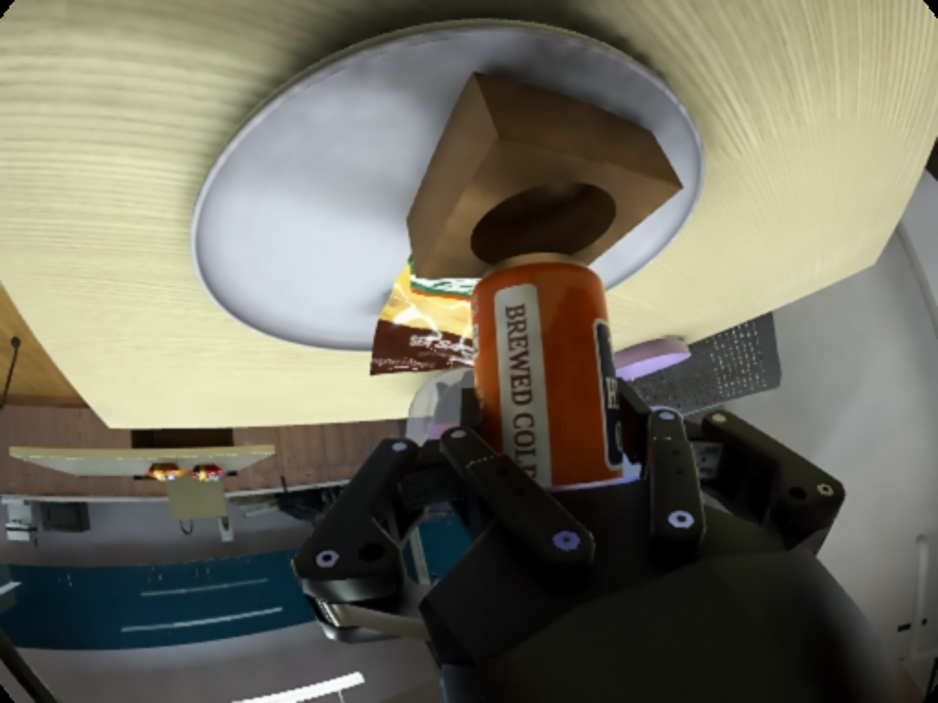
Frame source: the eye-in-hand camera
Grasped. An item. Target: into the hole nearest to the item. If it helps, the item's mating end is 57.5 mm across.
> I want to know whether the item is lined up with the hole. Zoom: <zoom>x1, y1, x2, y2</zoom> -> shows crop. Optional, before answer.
<zoom>200, 40, 730, 570</zoom>
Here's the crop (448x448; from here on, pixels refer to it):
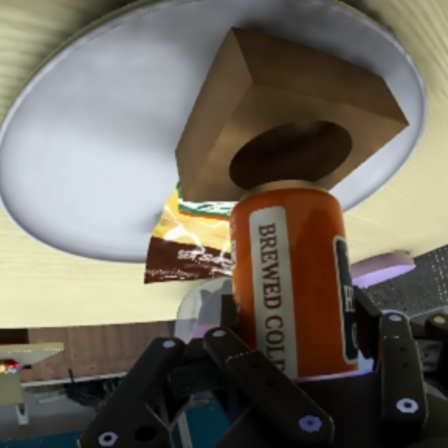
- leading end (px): (284, 199)
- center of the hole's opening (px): (292, 161)
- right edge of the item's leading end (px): (329, 193)
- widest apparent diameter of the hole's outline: 127 px
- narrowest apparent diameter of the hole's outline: 64 px
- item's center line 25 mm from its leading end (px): (288, 245)
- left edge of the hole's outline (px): (231, 180)
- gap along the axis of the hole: 5.8 mm
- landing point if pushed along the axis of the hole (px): (281, 189)
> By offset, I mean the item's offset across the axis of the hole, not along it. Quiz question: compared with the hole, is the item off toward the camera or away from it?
Away from it
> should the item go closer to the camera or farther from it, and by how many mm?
closer to the camera, 25.5 mm
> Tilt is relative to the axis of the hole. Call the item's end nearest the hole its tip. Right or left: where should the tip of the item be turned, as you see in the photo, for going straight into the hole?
left
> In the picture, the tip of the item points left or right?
right
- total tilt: 9°
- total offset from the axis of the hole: 27.2 mm
